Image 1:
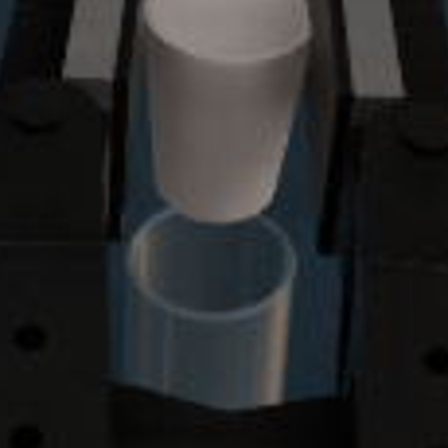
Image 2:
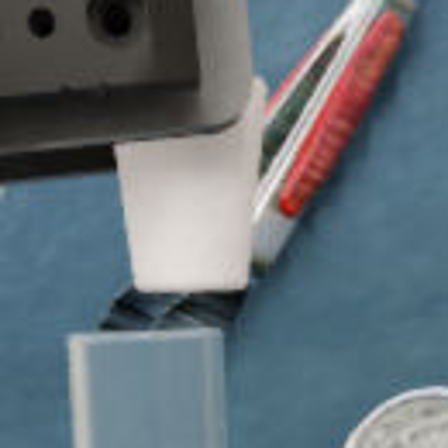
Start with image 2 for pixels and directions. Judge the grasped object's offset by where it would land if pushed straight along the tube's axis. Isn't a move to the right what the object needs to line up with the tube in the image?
No
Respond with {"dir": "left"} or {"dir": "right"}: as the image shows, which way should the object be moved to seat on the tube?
{"dir": "left"}
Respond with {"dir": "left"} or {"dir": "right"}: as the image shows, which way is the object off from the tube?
{"dir": "right"}
